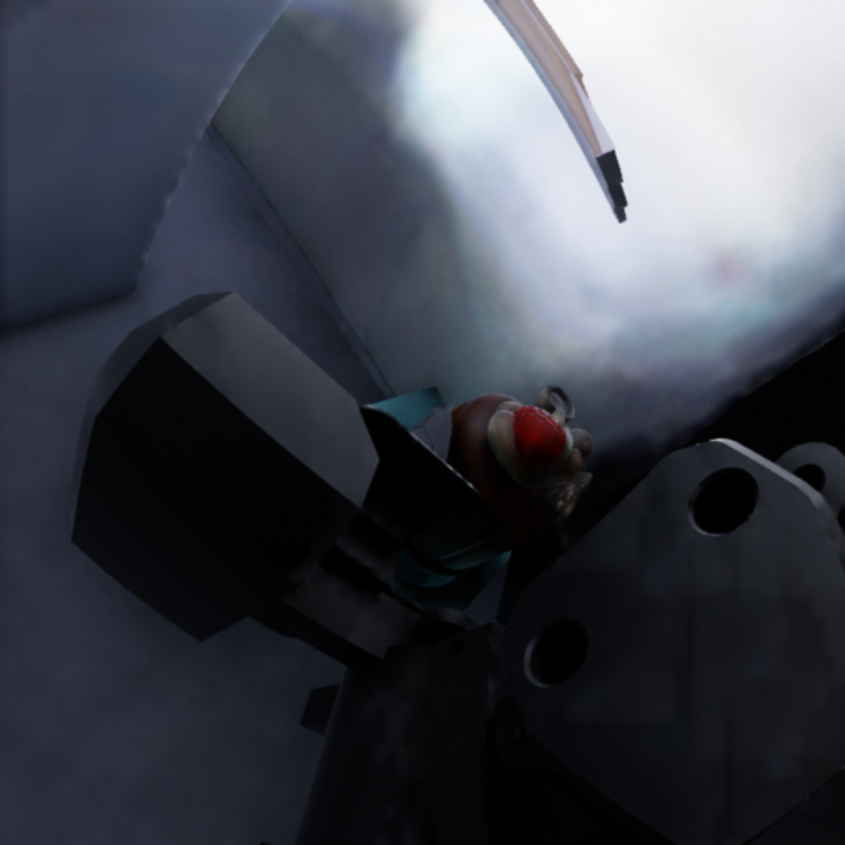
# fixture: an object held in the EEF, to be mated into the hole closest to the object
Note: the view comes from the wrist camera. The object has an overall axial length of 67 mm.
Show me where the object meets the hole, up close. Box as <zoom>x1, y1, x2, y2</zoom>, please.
<zoom>350, 350, 700, 700</zoom>
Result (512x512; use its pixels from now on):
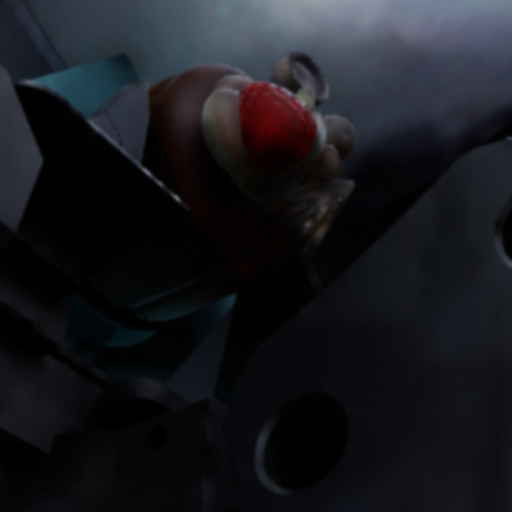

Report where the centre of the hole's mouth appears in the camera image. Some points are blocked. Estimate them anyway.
[103, 230]

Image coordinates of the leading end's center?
[130, 221]

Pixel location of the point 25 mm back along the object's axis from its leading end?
[195, 190]

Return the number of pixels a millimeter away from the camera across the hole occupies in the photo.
2.4

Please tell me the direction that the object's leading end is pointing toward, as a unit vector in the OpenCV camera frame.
[-0.63, 0.43, 0.65]

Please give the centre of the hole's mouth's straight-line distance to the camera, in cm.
17.2 cm

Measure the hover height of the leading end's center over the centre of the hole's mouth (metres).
0.0043

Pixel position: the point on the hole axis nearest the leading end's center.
[114, 225]

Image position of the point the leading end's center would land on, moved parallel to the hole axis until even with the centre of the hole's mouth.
[120, 226]

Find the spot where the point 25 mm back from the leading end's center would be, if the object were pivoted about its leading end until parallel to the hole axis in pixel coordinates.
[199, 188]

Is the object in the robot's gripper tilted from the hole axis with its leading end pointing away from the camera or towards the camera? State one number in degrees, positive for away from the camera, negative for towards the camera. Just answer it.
+5

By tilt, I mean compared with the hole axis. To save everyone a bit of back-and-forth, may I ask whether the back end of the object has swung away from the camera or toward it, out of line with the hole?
Toward

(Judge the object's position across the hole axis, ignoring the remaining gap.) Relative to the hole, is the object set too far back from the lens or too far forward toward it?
Too far back from the lens, 7.0 mm.

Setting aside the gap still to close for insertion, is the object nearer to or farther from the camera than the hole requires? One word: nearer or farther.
farther
